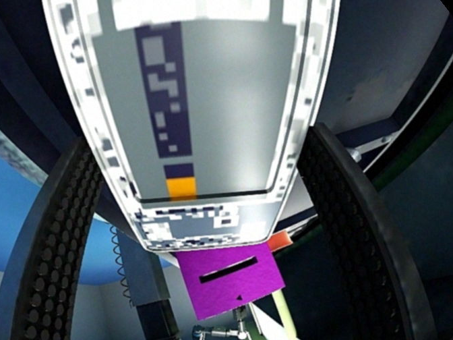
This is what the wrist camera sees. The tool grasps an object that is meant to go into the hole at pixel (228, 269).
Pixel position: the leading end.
(207, 244)
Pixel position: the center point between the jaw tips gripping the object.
(198, 135)
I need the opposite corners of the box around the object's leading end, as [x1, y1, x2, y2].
[151, 235, 262, 252]
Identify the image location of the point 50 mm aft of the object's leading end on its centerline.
(205, 193)
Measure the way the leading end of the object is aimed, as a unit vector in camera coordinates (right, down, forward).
[0.04, 0.64, 0.76]
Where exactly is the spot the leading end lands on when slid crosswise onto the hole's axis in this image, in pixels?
(247, 247)
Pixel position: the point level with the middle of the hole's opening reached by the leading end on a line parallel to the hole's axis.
(209, 268)
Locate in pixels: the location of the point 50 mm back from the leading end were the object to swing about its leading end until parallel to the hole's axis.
(204, 219)
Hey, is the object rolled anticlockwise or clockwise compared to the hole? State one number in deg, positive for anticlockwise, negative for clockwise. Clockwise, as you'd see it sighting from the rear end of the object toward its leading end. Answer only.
-14
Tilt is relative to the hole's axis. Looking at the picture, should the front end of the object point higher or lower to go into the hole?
higher
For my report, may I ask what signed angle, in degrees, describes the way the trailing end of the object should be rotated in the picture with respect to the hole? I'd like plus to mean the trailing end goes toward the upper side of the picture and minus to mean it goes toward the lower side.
-15°
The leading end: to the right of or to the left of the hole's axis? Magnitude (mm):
left, 25.5 mm
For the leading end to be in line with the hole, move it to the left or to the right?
right
